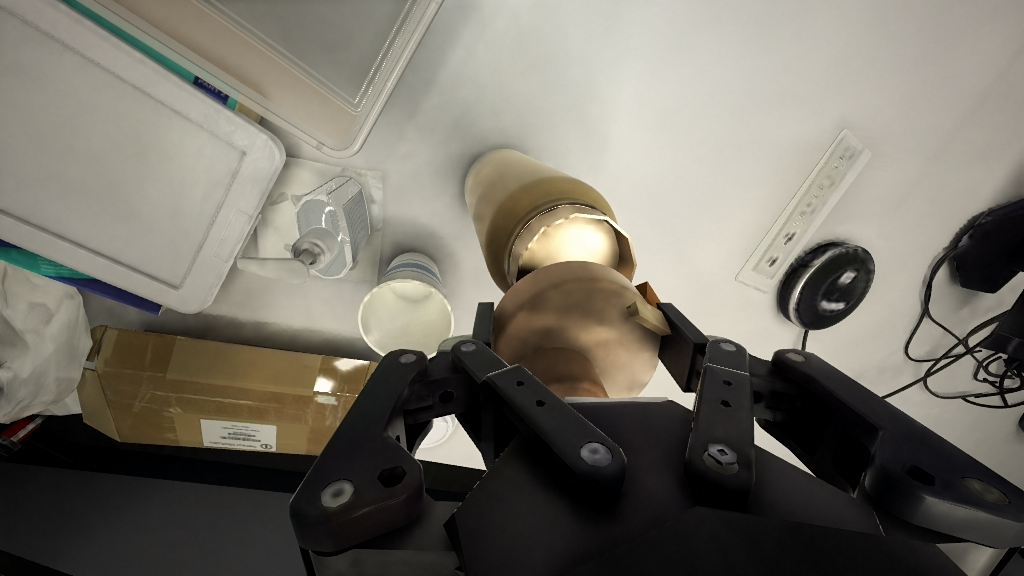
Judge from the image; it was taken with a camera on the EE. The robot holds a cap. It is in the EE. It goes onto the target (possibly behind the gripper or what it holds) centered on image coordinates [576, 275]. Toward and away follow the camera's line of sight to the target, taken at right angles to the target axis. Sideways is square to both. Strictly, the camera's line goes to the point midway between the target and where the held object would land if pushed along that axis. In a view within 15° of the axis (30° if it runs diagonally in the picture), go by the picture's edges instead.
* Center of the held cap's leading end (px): [567, 334]
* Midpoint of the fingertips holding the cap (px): [569, 313]
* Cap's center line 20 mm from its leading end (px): [578, 358]
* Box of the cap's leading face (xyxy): [488, 259, 644, 398]
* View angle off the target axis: 31°
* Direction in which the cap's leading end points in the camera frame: [-0.09, -0.39, 0.92]
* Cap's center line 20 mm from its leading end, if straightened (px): [582, 359]
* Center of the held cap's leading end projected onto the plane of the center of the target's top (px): [552, 308]
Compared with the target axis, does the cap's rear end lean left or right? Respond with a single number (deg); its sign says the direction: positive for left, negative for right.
3
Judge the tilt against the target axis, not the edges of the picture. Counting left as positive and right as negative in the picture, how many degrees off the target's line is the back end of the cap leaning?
3°
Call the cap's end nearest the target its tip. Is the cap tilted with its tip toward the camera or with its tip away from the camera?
It's tilted 5° with its tip away from the camera.
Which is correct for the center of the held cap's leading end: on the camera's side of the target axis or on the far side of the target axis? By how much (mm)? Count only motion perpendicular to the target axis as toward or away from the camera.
7.9 mm to the far side
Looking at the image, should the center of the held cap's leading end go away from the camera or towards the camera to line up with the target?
Towards
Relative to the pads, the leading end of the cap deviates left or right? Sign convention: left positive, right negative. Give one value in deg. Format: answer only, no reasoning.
4
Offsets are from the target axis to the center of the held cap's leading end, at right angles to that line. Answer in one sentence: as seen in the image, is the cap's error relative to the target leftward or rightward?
Its error is leftward.
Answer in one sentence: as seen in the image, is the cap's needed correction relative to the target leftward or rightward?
Its needed correction is rightward.
